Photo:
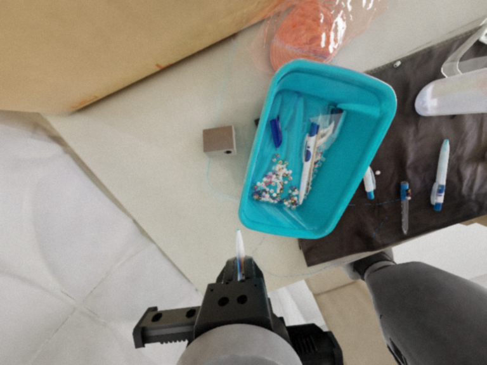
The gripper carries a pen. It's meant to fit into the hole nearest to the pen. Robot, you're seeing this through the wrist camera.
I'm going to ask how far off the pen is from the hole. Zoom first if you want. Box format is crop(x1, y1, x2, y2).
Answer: crop(170, 110, 340, 280)
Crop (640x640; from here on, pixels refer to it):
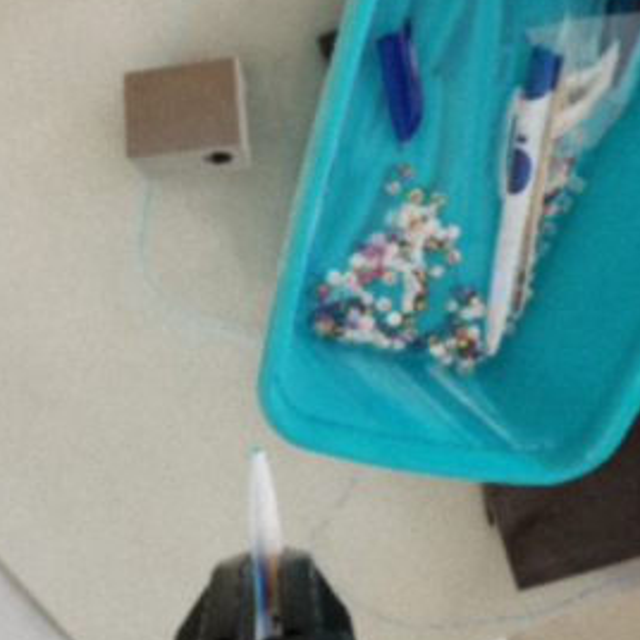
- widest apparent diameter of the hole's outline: 28 px
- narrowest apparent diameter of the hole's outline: 12 px
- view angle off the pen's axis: 84 deg
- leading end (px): (257, 449)
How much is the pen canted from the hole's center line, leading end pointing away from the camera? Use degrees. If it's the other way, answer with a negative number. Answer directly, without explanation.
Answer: +12
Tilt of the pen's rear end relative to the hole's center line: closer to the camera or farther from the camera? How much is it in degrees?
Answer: 12 deg closer
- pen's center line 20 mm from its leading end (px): (263, 515)
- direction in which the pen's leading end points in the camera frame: [-0.10, -0.91, 0.40]
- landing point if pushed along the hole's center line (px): (235, 164)
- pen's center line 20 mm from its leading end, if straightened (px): (262, 513)
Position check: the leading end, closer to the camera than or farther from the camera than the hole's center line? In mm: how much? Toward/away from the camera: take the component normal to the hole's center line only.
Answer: 6.3 mm farther
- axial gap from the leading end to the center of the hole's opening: 99.7 mm
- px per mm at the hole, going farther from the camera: 1.2
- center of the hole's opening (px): (218, 158)
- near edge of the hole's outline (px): (217, 152)
